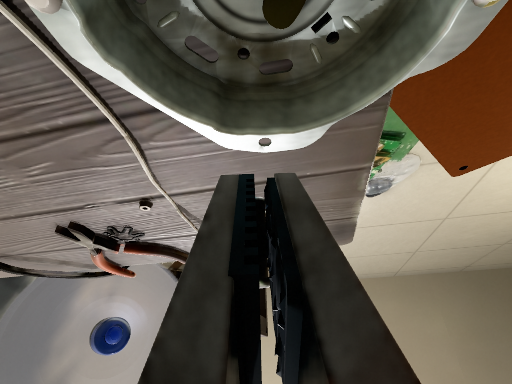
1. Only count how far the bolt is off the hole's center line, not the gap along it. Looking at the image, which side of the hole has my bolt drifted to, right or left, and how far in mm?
Left, 3.1 mm
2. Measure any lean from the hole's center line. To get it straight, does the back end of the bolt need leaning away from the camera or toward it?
Toward the camera
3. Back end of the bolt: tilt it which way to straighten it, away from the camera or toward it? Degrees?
Toward the camera, 15°
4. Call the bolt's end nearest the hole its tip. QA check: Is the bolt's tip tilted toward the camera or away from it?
The tip is tilted 15° toward the camera.
